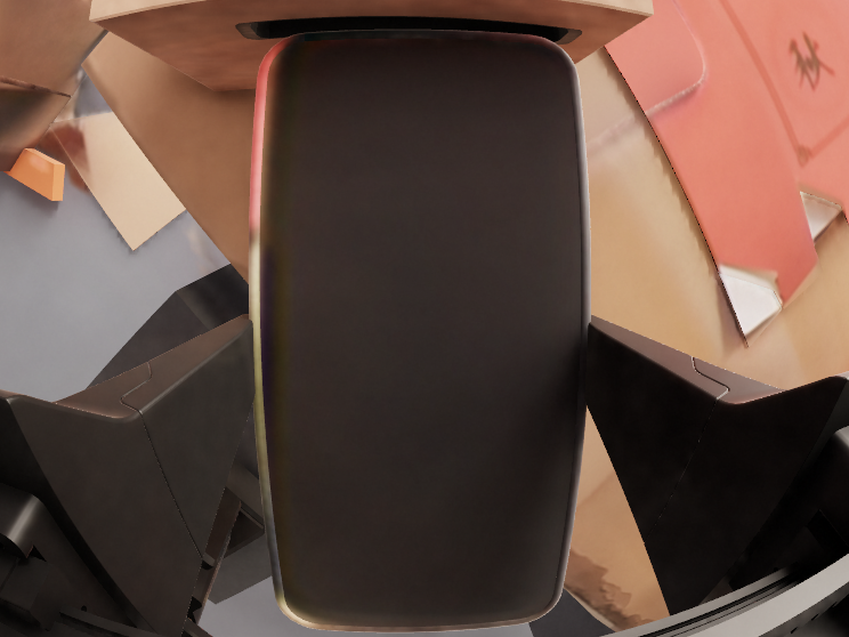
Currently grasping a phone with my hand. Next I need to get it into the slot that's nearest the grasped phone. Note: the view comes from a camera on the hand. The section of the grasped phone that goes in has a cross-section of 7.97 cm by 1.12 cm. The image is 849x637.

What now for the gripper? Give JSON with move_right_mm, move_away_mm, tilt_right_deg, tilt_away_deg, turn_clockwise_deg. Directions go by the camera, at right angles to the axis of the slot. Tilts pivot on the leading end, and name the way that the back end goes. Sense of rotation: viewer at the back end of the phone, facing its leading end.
{"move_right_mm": -1.9, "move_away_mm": -0.2, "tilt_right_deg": -1, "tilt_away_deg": 9, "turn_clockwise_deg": 2}
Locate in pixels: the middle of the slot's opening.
(411, 26)
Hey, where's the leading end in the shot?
(418, 36)
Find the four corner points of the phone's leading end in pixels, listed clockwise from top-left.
(283, 31), (552, 33), (540, 51), (292, 49)
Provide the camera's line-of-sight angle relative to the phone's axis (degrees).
60.9°
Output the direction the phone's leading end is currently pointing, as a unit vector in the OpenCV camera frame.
[-0.01, -1.00, 0.03]
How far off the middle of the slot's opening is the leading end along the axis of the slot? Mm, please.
3 mm
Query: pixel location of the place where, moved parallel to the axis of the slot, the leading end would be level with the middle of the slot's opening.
(418, 26)
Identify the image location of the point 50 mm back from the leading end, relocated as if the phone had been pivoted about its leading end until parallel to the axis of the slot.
(418, 232)
